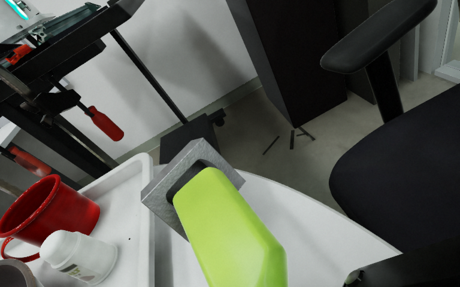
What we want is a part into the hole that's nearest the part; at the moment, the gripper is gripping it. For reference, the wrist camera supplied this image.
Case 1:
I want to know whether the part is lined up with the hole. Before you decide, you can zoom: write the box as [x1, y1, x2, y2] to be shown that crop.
[110, 47, 350, 287]
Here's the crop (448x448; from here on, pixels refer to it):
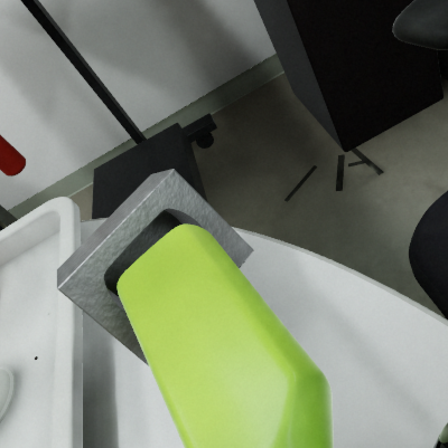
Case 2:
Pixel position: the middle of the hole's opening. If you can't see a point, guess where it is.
[161, 264]
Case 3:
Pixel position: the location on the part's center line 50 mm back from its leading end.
[223, 358]
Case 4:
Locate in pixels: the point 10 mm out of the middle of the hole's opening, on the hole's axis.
[167, 267]
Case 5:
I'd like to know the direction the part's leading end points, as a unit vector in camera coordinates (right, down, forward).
[-0.46, -0.44, 0.77]
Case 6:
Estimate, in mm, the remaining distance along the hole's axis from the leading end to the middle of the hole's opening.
9.1 mm
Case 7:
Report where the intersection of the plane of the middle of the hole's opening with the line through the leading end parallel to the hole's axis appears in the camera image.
[163, 263]
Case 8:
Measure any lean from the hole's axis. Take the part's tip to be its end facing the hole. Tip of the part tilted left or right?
Left
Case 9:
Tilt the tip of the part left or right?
Right
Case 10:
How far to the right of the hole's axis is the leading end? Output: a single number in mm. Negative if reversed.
0.7
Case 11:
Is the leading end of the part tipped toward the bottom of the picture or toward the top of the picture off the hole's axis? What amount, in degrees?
up, 28°
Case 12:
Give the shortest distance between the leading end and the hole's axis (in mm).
0.7 mm
